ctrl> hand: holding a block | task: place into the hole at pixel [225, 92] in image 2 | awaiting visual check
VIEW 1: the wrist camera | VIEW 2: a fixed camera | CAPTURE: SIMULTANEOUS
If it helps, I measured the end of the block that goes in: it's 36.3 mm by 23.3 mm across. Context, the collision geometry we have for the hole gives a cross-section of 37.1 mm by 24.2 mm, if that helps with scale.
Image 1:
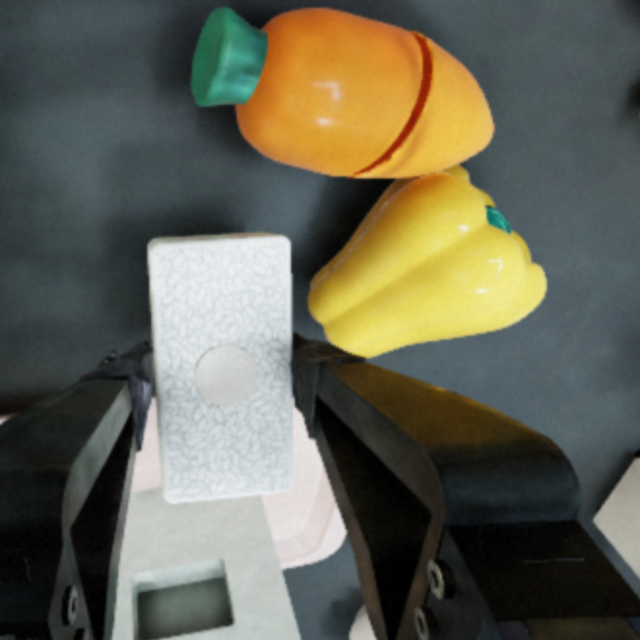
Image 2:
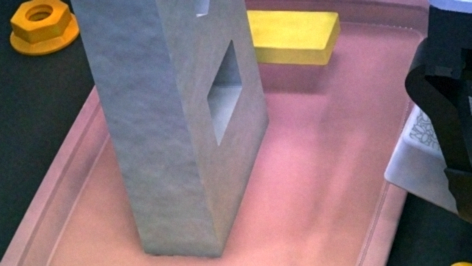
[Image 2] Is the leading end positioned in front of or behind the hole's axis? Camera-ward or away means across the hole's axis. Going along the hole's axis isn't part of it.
In front
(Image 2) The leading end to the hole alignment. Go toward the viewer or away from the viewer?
Away
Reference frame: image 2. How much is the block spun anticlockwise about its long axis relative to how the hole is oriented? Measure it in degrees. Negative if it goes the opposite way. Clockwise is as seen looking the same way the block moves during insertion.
0
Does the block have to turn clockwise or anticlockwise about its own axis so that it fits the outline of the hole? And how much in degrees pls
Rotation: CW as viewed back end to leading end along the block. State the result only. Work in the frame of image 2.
0°
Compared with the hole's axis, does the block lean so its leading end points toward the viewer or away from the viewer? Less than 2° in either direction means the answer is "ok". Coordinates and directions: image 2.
Toward
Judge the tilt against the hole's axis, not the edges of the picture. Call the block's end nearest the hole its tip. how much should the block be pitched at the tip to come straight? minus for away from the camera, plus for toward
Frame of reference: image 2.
-14°
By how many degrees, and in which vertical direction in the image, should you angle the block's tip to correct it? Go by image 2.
23° down
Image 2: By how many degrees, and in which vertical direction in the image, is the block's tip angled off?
23° up
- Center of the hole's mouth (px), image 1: [181, 598]
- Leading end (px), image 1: [223, 478]
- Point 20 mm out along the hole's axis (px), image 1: [176, 573]
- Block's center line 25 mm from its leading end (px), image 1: [219, 397]
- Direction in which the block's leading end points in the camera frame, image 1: [0.05, 0.99, 0.16]
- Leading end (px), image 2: [404, 128]
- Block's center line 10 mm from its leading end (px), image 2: [430, 139]
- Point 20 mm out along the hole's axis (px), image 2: [275, 93]
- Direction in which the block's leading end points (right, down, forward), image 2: [-0.91, -0.41, 0.06]
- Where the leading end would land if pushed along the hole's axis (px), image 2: [212, 123]
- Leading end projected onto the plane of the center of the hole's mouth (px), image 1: [230, 589]
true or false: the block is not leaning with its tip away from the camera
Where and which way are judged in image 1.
true
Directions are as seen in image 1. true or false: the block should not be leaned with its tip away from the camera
false
